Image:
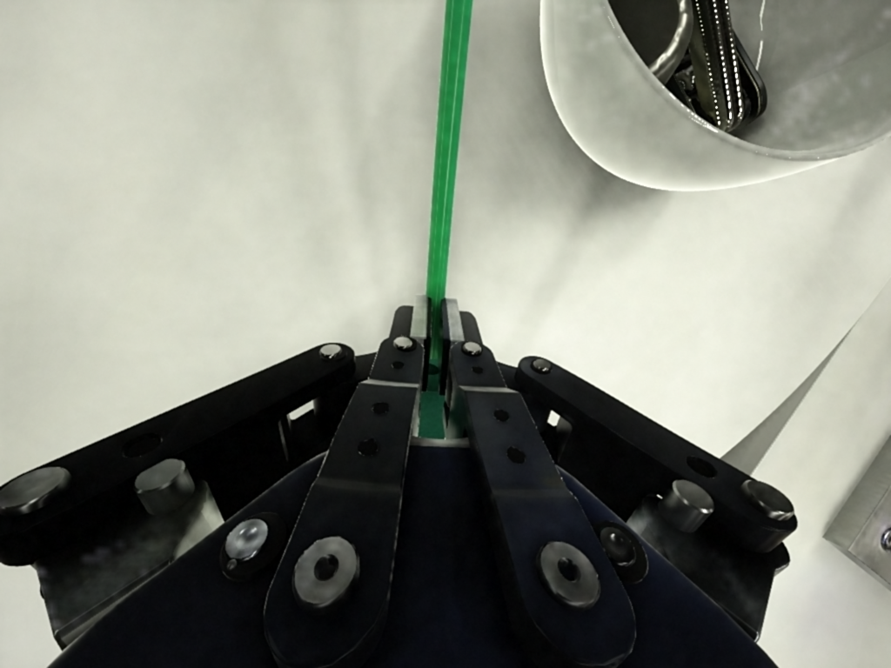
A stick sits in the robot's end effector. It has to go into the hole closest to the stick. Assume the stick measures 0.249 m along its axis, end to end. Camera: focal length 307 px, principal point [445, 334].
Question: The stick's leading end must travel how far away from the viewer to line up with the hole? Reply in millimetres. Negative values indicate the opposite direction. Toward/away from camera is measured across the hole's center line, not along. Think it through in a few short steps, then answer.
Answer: Leading end at [431, 355], hole at [428, 368]
Gap along the axis ≈ 6.5 mm
Pushed straight in, it lands at [428, 368]
Its miss has a component of 0.6 px away from the viewer
Scale that way ≈ 1.12 px/mm
Offset = 0.6 / 1.12 = 0.5 mm
Answer: -0.5
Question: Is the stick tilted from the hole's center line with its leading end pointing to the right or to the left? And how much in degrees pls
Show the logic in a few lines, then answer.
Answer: Leading end at [431, 355]
50 mm back along its center line: [441, 235]
If it were straight, that would be at [459, 238]
The difference has a component of 17.9 px to the left
At about 2.67 px/mm, that's 17.9 / 2.67 = 6.7 mm
Its back end leans asin(6.7 / 50) = 8° that way, so its leading end points to the right
Answer: 8 degrees right
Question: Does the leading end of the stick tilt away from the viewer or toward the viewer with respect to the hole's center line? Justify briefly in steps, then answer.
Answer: If it were straight, the stick would be seen about 63° from end-on
It's seen about 65° from end-on
Its back end leans 65 - 63 = 2° away from the viewer, so its leading end points toward the viewer
Answer: Toward
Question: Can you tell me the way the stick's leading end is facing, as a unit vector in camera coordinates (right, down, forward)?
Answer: [-0.10, 0.93, 0.35]
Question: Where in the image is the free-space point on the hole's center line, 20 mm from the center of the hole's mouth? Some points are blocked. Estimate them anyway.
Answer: [438, 327]
